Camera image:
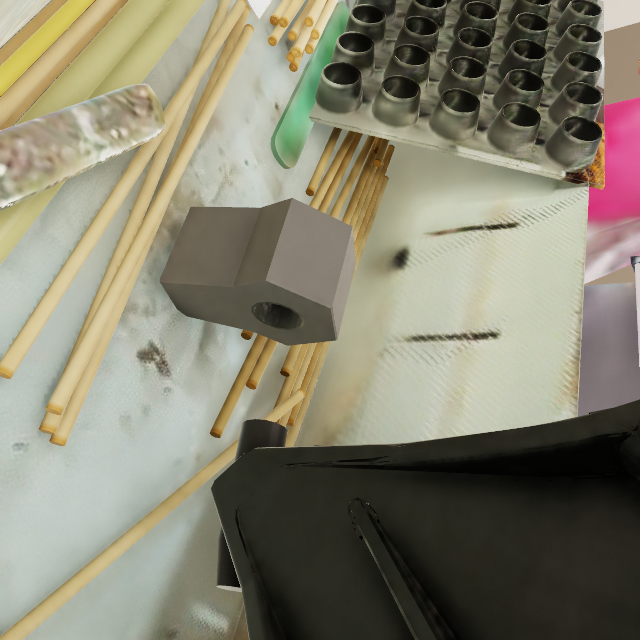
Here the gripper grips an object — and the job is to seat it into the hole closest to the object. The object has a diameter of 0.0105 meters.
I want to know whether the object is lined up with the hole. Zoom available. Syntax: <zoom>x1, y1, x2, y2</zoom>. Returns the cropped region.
<zoom>190, 260, 420, 490</zoom>
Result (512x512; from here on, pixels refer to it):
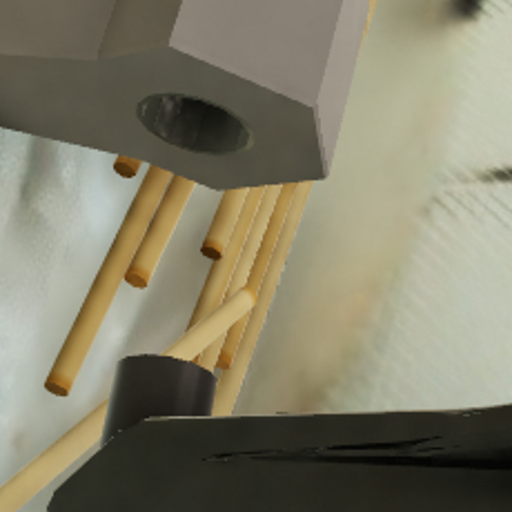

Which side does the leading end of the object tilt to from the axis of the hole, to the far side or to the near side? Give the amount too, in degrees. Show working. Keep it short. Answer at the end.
If it were straight, the object would be seen about 75° from end-on
It's seen about 70° from end-on
Its tail end leans 75 - 70 = 5° to the near side, so its leading end points to the far side
Answer: far side, 5°

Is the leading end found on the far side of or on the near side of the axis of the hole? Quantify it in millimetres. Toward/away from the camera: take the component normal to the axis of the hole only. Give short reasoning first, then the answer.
Leading end at [166, 374], hole at [195, 125]
Gap along the axis ≈ 28.4 mm
Pushed straight in, it lands at [235, 133]
Its miss has a component of 4.1 px to the near side
Scale that way ≈ 3.97 px/mm
Offset = 4.1 / 3.97 = 1.0 mm
Answer: near side, 1.0 mm

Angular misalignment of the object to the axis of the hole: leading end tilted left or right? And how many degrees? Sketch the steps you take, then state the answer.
Leading end at [166, 374]
10 mm back along its center line: [148, 471]
If it were straight, that would be at [138, 471]
The difference has a component of 9.2 px right
At about 10.28 px/mm, that's 9.2 / 10.28 = 0.9 mm
Its tail end leans asin(0.9 / 10) = 5° that way, so its leading end points left
Answer: left, 5°
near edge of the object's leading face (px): [172, 356]
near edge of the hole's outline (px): [202, 100]
